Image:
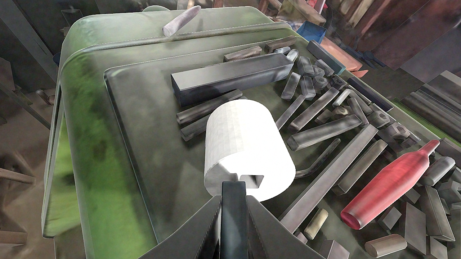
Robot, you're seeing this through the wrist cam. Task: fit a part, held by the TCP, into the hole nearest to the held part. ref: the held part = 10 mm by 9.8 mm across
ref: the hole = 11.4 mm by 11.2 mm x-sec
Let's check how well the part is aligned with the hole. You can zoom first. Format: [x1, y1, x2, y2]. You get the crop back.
[150, 109, 300, 259]
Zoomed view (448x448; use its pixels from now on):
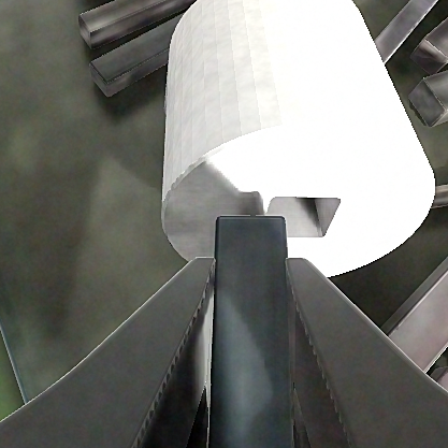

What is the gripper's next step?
Tilt the part's rear end 6 degrees to the right and 12 degrees nearer to the camera, pivoting on its leading end. Turn it 10 degrees clockwise, as seen from its rear end. Shift the part 7 mm to the right and 6 mm further from the camera. Then slide it straight in.

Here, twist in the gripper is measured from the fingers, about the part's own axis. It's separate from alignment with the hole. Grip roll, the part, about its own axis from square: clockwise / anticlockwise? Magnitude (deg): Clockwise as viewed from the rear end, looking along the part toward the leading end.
clockwise, 1 degree

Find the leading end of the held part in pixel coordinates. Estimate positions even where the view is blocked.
(250, 226)

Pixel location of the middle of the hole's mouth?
(299, 218)

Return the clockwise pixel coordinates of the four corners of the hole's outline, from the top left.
(271, 196), (342, 197), (323, 238), (258, 237)

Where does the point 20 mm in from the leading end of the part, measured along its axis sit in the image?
(251, 389)

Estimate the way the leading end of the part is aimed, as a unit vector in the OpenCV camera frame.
[0.01, -0.80, 0.60]

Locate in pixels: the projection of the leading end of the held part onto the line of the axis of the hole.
(303, 240)

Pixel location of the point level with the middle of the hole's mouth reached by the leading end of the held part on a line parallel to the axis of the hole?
(248, 203)
